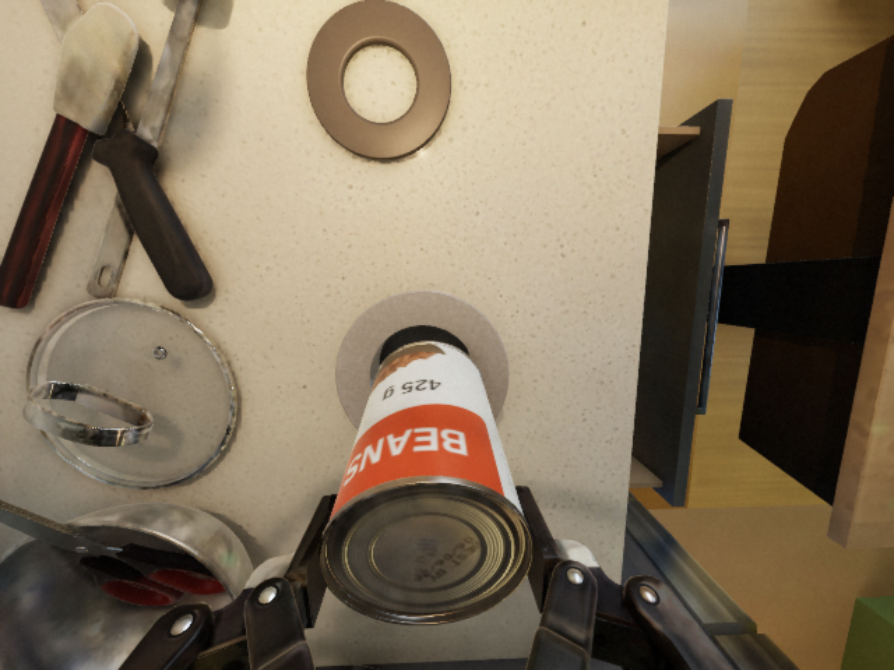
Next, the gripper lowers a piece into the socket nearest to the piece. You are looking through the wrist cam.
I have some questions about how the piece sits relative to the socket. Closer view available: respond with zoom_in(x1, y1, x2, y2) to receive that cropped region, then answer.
zoom_in(170, 140, 590, 560)
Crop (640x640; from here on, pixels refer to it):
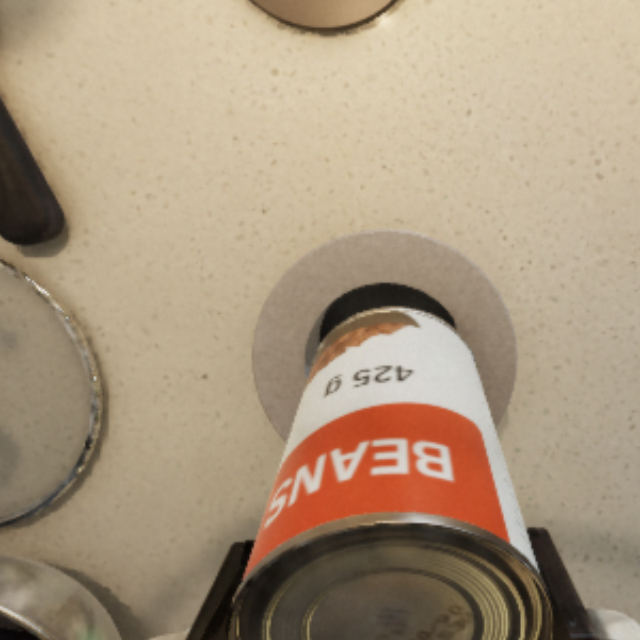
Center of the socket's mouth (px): [385, 362]
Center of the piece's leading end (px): [394, 383]
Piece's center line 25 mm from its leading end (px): [394, 417]
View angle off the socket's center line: 16°
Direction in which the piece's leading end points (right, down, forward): [-0.05, -0.37, 0.93]

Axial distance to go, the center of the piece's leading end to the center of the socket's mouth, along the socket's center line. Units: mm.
Unclear from this far: roughly 10 to 33 mm. A closer look would help.
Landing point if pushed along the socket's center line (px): [395, 375]

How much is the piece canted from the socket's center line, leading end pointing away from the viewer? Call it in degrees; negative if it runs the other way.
-13

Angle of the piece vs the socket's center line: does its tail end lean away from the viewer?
Yes

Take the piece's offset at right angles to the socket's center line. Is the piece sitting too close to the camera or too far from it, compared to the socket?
Too far

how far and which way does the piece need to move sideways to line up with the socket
4.8 mm left

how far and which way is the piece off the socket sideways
4.8 mm right

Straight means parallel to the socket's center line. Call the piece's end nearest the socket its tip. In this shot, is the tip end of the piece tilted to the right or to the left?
It's tilted to the left.
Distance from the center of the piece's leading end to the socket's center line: 7.4 mm
